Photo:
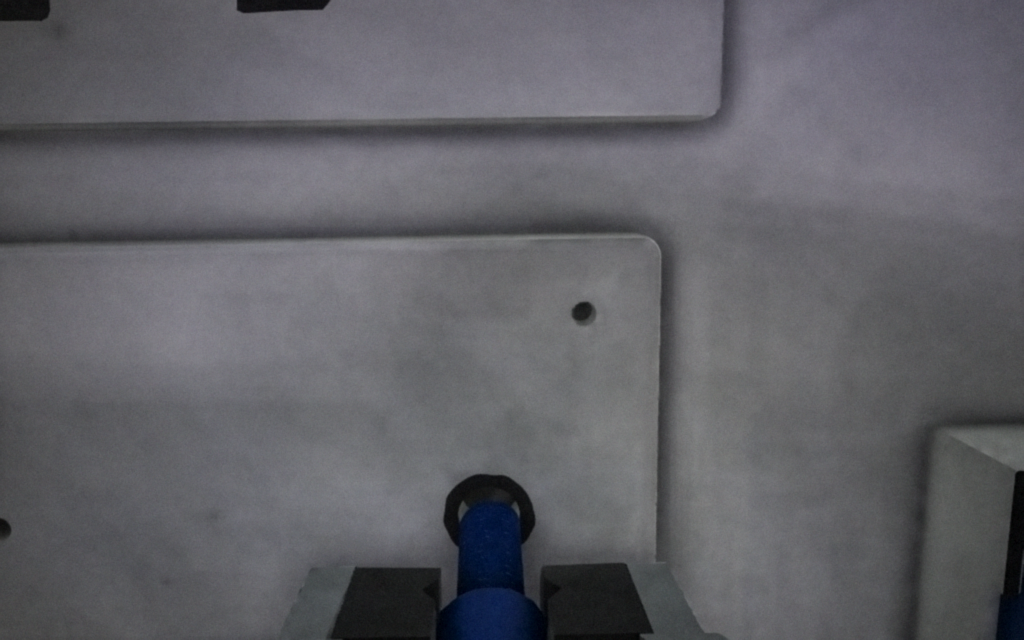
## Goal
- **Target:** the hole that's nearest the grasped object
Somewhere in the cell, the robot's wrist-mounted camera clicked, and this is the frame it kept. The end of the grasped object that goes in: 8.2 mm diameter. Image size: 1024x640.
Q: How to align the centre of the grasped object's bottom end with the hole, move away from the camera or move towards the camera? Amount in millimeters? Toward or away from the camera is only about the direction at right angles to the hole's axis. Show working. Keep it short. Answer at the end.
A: Leading end at [489, 523], hole at [488, 516]
Gap along the axis ≈ 3.3 mm
Pushed straight in, it lands at [490, 513]
Its miss has a component of 3.2 px towards the camera
Scale that way ≈ 6.62 px/mm
Offset = 3.2 / 6.62 = 0.5 mm
Answer: Away, 0.5 mm
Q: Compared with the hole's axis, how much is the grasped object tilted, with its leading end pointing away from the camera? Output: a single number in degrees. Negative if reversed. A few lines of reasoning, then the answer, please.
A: If it were straight, the grasped object would be seen about 25° from end-on
It's seen about 36° from end-on
Its back end leans 36 - 25 = 11° away from the camera, so its leading end points towards the camera
Answer: -11
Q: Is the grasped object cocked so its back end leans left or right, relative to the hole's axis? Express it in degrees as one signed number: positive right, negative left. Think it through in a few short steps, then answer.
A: Leading end at [489, 523]
20 mm back along its center line: [491, 631]
If it were straight, that would be at [488, 601]
The difference has a component of 2.8 px right
At about 8.91 px/mm, that's 2.8 / 8.91 = 0.3 mm
Its back end leans asin(0.3 / 20) = 1° that way, so its leading end points left
Answer: 1
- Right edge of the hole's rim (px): [520, 516]
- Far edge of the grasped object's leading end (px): [489, 548]
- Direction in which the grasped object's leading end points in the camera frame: [-0.04, -0.36, 0.93]
